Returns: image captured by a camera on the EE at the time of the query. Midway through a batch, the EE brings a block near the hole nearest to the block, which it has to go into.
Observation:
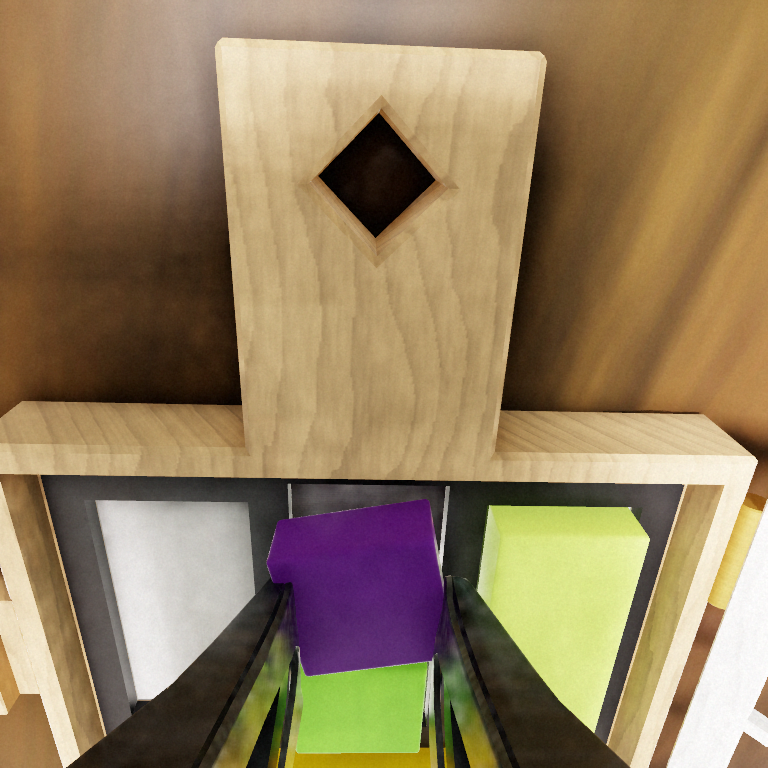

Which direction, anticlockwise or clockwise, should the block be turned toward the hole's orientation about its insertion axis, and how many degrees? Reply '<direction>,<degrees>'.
clockwise,12
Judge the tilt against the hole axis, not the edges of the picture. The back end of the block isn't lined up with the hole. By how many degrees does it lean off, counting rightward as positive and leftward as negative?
-2°
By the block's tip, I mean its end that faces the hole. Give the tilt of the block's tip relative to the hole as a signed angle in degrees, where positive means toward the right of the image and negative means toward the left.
+2°
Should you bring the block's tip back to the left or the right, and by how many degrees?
The left, 2°
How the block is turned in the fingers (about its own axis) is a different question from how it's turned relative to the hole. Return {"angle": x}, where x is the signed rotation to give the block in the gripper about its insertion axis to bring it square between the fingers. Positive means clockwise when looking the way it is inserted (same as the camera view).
{"angle": 12}
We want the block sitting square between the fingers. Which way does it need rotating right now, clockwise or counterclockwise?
It needs rotating clockwise, by 12°.
